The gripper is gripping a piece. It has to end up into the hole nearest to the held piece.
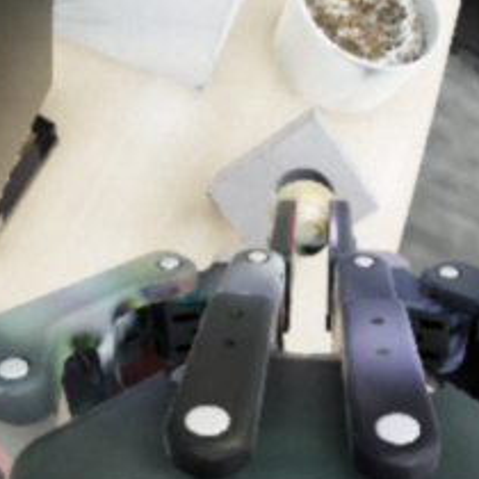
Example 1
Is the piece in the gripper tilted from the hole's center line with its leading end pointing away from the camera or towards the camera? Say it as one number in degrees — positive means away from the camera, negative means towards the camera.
1
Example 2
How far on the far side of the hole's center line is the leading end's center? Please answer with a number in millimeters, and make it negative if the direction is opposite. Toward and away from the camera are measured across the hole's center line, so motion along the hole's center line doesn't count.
-7
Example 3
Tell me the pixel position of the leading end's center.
x=304, y=213
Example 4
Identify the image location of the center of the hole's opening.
x=303, y=198
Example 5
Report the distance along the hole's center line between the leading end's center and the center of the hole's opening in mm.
Unclear at this size: about 36 to 59 mm. A closer look would settle it.
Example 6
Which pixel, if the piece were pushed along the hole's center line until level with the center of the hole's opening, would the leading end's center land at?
x=305, y=180
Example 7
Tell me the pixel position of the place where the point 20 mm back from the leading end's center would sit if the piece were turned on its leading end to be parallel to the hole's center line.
x=304, y=236
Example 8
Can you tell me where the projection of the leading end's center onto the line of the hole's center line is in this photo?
x=302, y=235
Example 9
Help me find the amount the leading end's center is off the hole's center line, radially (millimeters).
7 mm
